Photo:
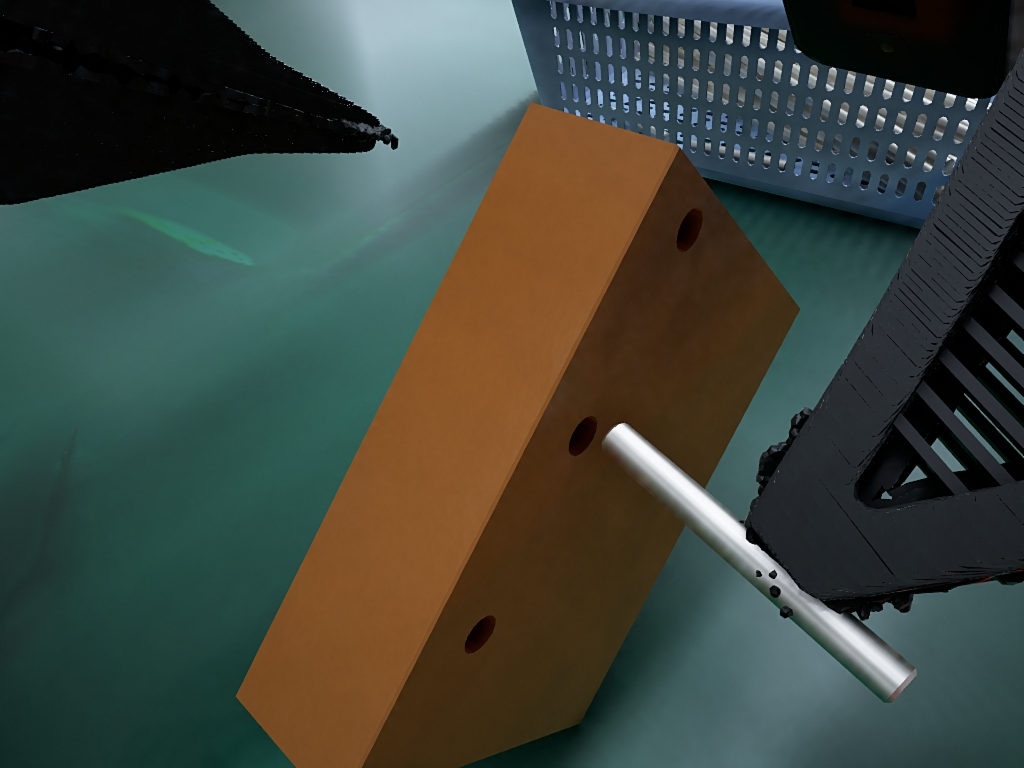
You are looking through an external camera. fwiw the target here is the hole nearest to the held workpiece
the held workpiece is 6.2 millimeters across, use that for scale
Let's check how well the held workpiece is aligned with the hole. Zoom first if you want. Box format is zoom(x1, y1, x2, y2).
zoom(560, 310, 860, 610)
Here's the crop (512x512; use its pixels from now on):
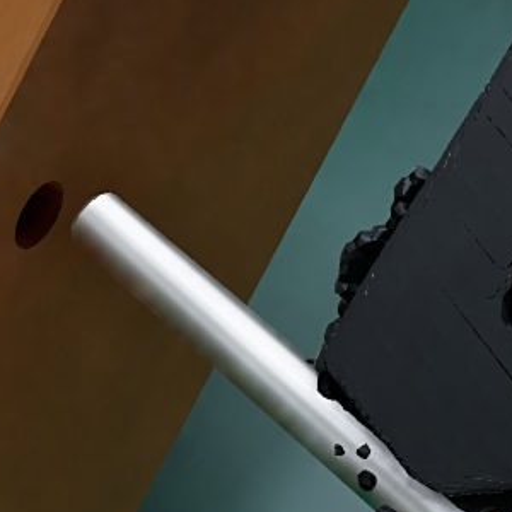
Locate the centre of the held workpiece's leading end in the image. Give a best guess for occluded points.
[89, 214]
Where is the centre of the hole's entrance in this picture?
[39, 215]
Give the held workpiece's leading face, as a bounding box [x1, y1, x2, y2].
[67, 189, 112, 238]
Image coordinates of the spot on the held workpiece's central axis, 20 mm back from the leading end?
[242, 347]
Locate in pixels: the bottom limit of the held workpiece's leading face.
[70, 238]
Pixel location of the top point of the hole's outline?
[58, 181]
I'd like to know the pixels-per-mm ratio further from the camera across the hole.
4.4
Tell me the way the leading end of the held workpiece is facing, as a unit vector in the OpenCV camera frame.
[-0.62, -0.57, 0.54]
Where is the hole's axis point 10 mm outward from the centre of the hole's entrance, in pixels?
[117, 260]
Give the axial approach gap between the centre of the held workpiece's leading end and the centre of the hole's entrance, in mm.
7
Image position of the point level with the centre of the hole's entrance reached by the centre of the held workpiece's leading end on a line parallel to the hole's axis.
[36, 184]
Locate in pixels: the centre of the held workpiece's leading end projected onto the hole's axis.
[91, 245]
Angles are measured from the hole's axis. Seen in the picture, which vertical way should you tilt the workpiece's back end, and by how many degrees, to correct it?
Up, 10.8°
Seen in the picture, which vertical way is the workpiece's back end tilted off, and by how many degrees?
Down, 10.8°
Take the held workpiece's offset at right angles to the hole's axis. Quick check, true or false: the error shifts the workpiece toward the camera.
True
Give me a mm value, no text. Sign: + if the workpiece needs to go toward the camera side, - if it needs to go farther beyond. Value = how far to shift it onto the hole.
-4
